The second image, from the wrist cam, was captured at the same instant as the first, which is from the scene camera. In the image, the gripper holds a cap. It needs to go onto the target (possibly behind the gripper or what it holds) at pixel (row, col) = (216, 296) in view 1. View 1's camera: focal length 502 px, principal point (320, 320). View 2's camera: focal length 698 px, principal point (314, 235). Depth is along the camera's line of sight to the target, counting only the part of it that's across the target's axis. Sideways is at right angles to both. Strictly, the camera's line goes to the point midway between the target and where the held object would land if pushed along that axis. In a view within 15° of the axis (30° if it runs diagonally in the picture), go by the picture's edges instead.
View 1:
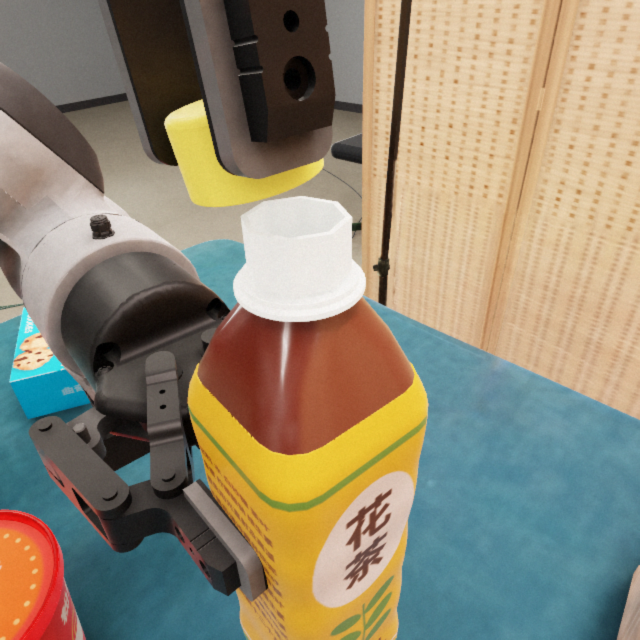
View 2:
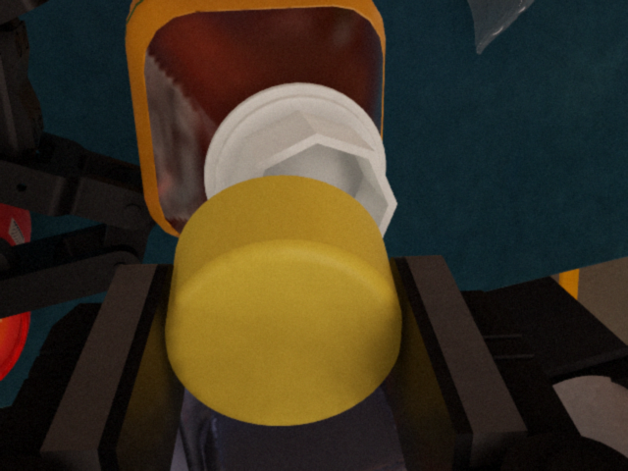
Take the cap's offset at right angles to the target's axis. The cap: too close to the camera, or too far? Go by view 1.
Too far

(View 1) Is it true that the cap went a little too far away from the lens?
Yes

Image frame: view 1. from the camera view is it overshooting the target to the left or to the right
to the left

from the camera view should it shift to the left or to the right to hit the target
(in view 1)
to the right

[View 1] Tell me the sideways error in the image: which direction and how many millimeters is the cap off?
Left, 8.1 mm

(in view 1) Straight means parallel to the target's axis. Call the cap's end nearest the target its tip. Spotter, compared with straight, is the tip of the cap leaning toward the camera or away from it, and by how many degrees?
Toward the camera, 3°

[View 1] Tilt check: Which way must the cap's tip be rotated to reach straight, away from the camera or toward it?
The tip must be rotated 3° away from the camera.

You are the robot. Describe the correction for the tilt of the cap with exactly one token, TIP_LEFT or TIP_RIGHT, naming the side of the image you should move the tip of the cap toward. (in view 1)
TIP_LEFT

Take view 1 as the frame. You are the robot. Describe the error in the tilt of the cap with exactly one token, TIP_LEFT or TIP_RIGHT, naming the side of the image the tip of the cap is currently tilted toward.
TIP_RIGHT
